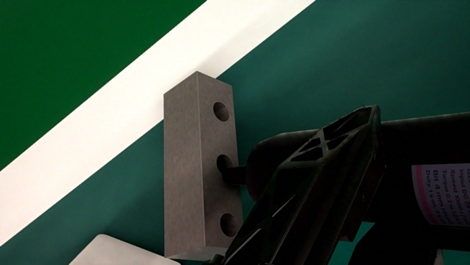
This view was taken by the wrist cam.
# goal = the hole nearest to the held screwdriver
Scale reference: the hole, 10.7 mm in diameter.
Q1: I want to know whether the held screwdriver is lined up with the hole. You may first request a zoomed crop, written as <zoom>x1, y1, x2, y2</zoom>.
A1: <zoom>180, 130, 280, 230</zoom>
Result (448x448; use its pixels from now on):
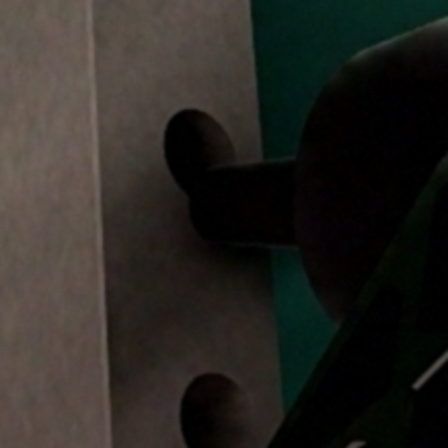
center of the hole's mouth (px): [201, 156]
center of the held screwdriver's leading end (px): [217, 204]
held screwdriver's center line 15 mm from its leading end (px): [317, 202]
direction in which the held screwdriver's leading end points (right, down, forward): [-0.68, 0.09, 0.73]
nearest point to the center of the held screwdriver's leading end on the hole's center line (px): [210, 152]
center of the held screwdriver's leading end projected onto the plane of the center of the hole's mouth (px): [208, 208]

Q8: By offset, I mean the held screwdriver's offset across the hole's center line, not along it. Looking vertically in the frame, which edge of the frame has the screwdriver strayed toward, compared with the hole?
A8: The bottom edge

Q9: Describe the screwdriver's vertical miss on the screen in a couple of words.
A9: Too far down

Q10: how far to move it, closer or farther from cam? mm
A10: farther, 2.3 mm

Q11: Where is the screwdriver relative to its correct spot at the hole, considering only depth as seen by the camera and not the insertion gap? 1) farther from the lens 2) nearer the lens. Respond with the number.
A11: 2

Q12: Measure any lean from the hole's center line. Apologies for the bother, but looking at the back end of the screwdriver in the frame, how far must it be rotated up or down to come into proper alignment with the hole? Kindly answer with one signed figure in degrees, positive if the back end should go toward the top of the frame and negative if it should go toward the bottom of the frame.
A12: +14.5°

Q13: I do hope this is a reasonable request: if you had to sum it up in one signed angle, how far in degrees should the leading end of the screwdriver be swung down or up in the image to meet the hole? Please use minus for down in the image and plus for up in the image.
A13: -14.5°

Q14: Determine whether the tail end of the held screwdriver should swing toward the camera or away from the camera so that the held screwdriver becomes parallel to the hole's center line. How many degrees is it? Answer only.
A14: away, 7.9°

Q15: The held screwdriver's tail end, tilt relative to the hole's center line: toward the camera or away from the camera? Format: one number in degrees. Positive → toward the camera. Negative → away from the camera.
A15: 7.9
